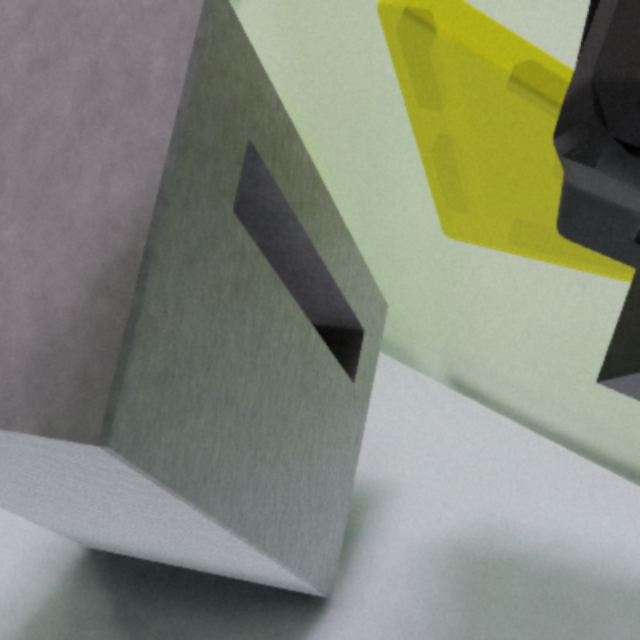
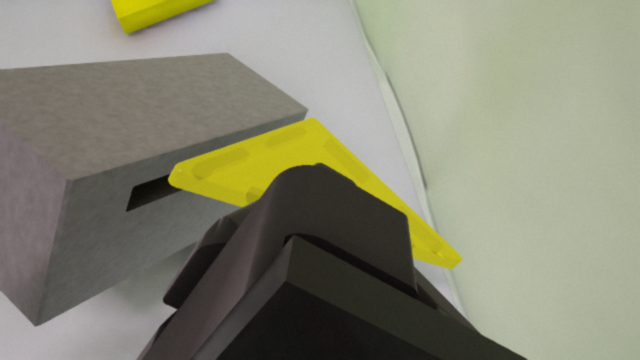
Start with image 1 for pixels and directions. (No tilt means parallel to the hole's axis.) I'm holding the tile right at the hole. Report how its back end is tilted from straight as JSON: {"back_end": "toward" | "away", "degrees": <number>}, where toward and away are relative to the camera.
{"back_end": "toward", "degrees": 3}
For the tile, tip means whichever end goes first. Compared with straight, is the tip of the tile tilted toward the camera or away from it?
The tip is tilted 3° away from the camera.
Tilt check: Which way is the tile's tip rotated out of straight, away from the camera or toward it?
The tip is rotated 3° away from the camera.
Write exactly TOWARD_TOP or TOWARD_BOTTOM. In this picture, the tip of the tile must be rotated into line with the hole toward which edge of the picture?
TOWARD_BOTTOM
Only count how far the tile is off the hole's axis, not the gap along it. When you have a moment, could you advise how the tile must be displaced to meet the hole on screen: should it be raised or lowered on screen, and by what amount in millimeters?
Lowered, 23.2 mm
